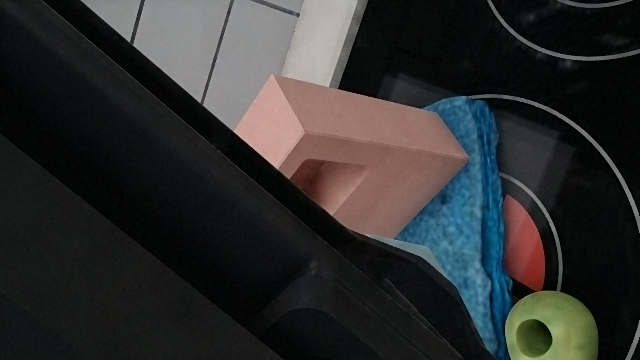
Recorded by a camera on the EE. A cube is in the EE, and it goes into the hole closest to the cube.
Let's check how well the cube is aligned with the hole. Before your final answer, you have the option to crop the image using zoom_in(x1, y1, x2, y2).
zoom_in(150, 30, 460, 340)
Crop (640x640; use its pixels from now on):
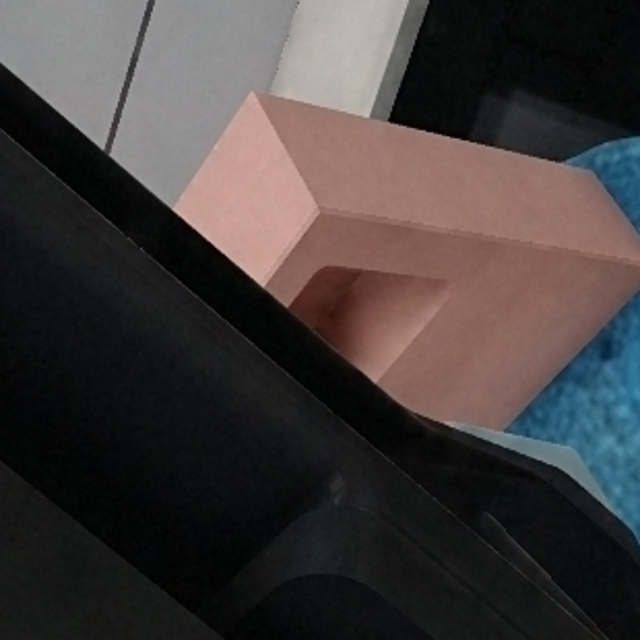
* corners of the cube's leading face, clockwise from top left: [445, 411], [576, 442], [442, 568], [306, 553]

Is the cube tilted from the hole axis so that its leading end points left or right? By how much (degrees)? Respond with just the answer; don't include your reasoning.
1° right
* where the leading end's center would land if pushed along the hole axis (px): [332, 291]
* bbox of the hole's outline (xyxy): [215, 263, 463, 406]
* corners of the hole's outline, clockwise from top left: [322, 263], [463, 282], [355, 406], [215, 400]

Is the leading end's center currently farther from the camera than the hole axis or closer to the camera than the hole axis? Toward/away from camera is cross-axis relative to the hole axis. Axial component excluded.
closer

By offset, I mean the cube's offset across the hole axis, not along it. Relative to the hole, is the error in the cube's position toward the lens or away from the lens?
Toward the lens
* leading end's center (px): [444, 496]
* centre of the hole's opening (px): [340, 340]

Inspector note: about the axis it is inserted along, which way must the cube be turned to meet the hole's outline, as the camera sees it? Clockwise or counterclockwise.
counterclockwise

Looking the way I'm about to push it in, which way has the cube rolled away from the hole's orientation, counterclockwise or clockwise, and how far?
Clockwise, 6°.

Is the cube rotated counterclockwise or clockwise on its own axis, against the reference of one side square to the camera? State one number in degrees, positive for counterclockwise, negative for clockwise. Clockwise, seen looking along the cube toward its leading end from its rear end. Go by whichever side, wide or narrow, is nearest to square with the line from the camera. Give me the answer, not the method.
32
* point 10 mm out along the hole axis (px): [371, 399]
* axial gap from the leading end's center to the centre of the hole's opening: 3.16 cm

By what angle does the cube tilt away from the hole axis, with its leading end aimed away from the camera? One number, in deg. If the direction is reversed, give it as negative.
5

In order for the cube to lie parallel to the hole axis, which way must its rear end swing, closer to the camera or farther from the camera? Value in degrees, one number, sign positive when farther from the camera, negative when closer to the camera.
5
